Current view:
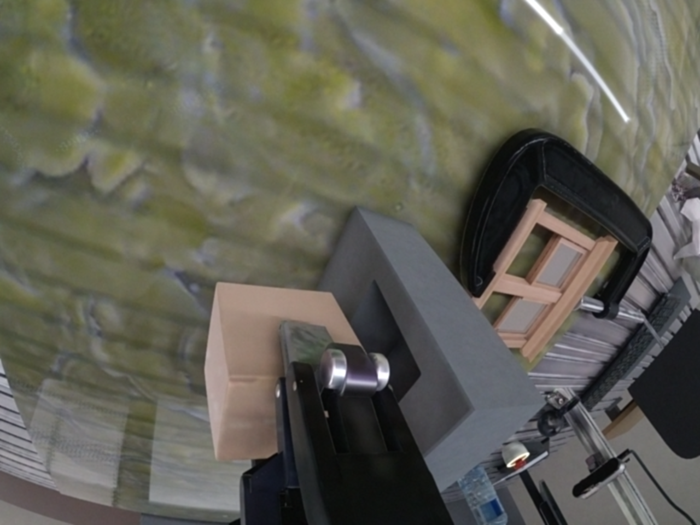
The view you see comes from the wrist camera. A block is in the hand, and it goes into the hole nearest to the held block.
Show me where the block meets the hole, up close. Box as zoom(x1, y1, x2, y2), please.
zoom(170, 200, 490, 520)
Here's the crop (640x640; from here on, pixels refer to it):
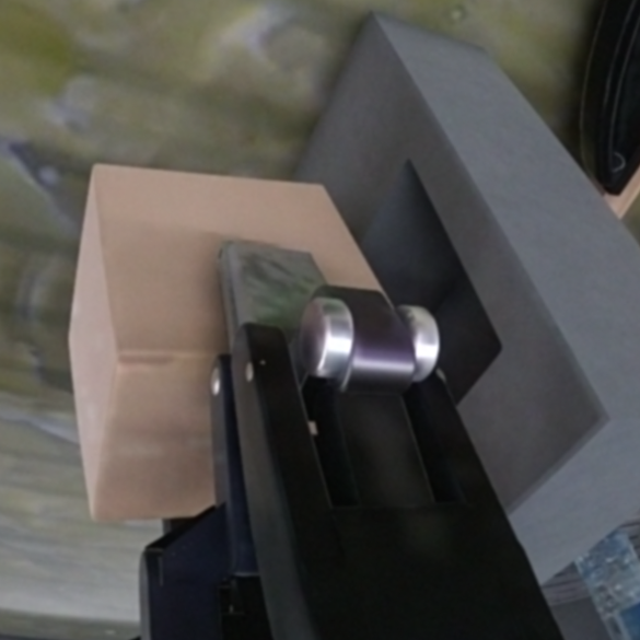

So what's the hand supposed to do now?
Swing the block's tail end 7 deg toward the top of the picture and 2 deg to the far side, pivoting on its leading end. Turn it 4 deg clockwise, as seen from its tail end. Shift the block 4.1 mm toward the top of the picture and 19.5 mm to the near side. Then push it straight in.
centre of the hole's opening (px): [388, 334]
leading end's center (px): [325, 344]
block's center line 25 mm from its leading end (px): [233, 346]
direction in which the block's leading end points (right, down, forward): [0.87, 0.11, 0.48]
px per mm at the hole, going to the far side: 2.1
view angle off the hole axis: 61 deg
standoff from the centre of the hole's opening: 7.2 mm
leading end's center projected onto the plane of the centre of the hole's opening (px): [350, 347]
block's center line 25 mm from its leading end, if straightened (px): [232, 334]
